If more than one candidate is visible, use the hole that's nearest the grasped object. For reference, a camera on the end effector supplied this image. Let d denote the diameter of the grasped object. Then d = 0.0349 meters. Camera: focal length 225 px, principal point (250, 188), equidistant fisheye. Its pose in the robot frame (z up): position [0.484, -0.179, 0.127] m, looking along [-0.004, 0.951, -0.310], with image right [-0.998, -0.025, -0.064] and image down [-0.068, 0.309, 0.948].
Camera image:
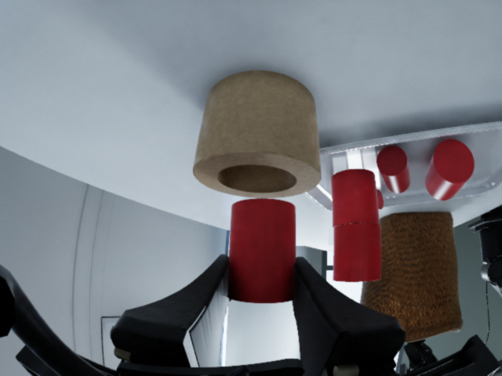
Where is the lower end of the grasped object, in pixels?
(263, 207)
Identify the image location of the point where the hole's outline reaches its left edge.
(217, 179)
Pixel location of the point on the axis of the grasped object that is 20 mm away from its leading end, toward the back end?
(262, 243)
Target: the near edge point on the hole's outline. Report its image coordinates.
(256, 164)
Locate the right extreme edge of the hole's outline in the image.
(296, 183)
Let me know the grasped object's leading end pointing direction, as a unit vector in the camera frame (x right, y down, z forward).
[0.03, -0.94, 0.33]
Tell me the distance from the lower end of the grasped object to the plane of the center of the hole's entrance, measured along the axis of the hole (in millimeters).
10.4
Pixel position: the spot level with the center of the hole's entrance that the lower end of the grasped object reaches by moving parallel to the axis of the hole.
(264, 189)
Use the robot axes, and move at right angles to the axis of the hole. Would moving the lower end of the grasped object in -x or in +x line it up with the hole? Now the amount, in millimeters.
4.9 mm +x
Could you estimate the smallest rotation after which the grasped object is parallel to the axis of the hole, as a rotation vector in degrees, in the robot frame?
[-1, 2, 0]
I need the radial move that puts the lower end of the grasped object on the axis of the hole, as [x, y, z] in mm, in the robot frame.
[4.9, -12.6, 0.0]
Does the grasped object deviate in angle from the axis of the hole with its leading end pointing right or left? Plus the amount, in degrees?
1.8° left
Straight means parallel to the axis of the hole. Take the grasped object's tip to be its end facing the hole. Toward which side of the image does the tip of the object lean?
Left
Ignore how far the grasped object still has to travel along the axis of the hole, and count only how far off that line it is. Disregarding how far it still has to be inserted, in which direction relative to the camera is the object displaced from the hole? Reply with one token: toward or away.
away
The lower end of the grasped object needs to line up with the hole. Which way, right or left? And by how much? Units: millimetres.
4.3 mm left
